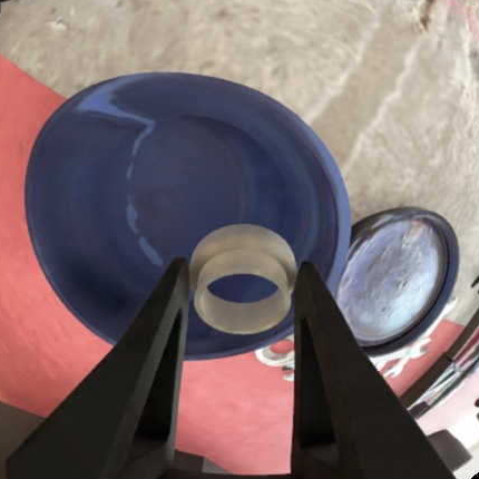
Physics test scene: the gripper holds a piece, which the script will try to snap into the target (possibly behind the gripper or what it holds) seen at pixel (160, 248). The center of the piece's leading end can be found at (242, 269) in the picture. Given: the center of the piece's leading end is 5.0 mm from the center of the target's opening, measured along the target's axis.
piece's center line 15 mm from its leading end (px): (242, 298)
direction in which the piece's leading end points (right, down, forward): [0.07, -0.39, 0.92]
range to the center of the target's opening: 10.1 cm
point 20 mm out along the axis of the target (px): (143, 275)
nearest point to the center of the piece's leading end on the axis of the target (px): (156, 254)
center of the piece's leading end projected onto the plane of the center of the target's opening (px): (242, 263)
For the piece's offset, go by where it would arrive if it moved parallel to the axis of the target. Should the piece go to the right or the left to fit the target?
It should go to the left.
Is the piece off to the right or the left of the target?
It's off to the right.
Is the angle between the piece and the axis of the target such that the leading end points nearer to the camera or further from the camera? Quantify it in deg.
nearer, 7°
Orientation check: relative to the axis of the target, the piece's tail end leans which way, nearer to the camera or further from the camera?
further
